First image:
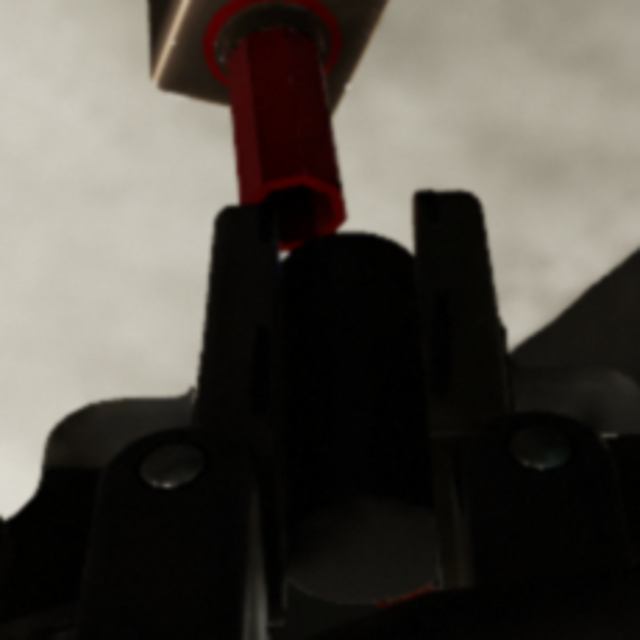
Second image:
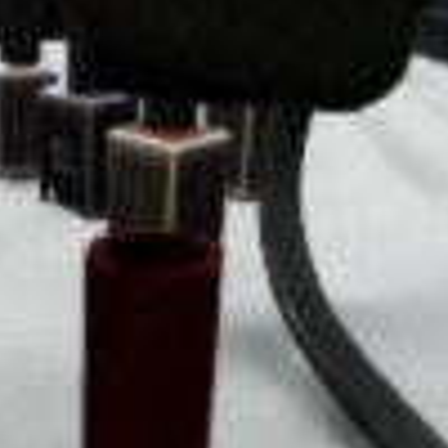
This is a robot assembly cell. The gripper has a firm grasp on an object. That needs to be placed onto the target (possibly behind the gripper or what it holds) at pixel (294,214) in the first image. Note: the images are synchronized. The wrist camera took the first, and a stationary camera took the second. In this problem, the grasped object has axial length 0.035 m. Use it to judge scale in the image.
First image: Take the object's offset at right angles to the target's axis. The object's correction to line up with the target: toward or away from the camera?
Away
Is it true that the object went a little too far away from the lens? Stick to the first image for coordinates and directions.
No
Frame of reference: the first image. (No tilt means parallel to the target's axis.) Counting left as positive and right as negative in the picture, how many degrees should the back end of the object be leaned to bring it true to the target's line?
-3°
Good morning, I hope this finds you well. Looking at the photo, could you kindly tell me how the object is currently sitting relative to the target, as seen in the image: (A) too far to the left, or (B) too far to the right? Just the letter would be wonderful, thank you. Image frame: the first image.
B
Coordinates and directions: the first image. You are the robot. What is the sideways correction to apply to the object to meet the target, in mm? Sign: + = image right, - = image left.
-4.8 mm
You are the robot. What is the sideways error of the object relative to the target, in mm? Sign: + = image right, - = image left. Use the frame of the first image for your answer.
+4.8 mm
